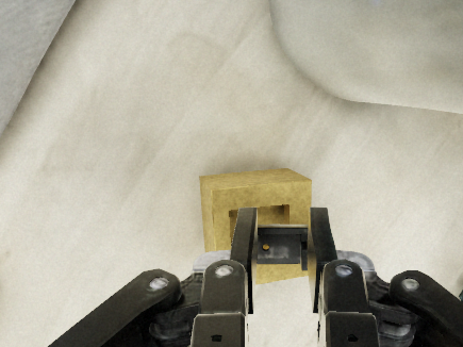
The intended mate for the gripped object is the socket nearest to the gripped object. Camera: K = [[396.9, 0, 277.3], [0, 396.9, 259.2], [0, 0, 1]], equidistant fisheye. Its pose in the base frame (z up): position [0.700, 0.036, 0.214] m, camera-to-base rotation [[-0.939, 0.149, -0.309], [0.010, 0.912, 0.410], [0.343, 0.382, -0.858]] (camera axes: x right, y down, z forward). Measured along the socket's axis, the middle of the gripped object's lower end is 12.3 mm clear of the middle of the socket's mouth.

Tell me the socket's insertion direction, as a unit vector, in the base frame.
[0.00, 0.00, -1.00]
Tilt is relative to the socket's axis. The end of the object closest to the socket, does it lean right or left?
It leans right.
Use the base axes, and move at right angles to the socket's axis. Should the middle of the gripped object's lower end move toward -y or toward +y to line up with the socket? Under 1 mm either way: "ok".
-y
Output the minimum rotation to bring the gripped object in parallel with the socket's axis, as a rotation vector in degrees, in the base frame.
[-1, -20, 0]
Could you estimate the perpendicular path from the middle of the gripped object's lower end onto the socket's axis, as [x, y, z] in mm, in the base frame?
[4.9, -2.4, 0.0]
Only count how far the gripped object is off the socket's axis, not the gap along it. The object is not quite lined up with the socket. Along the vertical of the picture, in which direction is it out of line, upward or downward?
Downward
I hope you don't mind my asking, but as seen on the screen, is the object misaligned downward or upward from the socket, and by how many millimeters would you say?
Downward, 2.3 mm
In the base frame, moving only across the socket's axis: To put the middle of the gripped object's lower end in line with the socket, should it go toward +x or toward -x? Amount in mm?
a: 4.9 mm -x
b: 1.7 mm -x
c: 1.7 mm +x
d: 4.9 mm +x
d
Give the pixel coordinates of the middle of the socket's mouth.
(260, 230)
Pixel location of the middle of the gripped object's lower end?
(281, 243)
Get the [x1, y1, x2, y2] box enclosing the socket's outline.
[228, 203, 289, 256]
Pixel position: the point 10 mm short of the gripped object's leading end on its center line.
(282, 253)
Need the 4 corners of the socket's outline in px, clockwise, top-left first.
(228, 210), (289, 203), (289, 248), (231, 256)
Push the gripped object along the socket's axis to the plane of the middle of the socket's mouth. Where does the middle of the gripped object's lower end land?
(271, 233)
